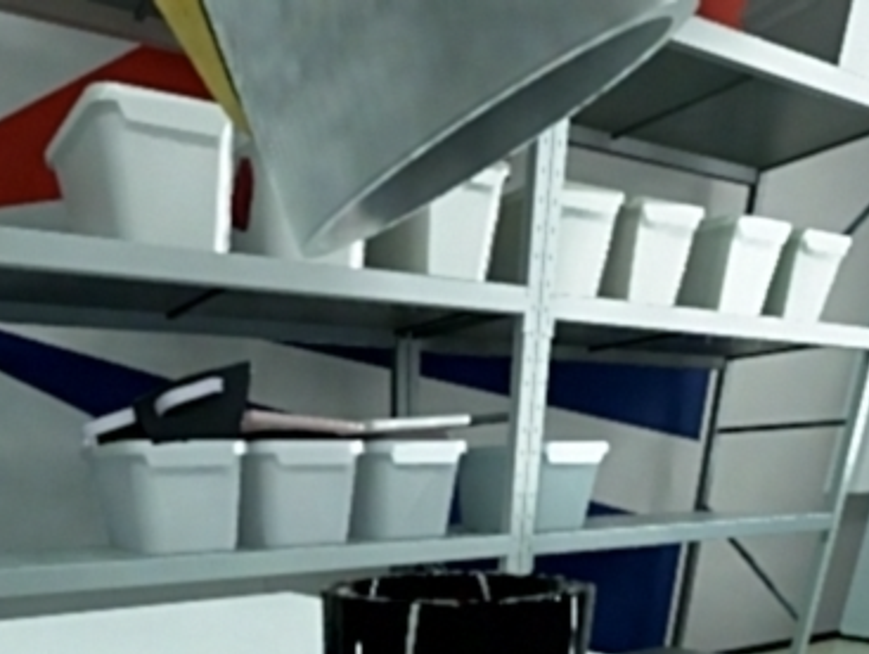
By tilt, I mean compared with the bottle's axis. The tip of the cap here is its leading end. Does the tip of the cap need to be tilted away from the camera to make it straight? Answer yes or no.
no
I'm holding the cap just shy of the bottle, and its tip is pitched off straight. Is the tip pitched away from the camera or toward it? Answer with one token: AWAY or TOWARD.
AWAY
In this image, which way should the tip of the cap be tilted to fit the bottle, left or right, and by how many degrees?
Left, 23 degrees
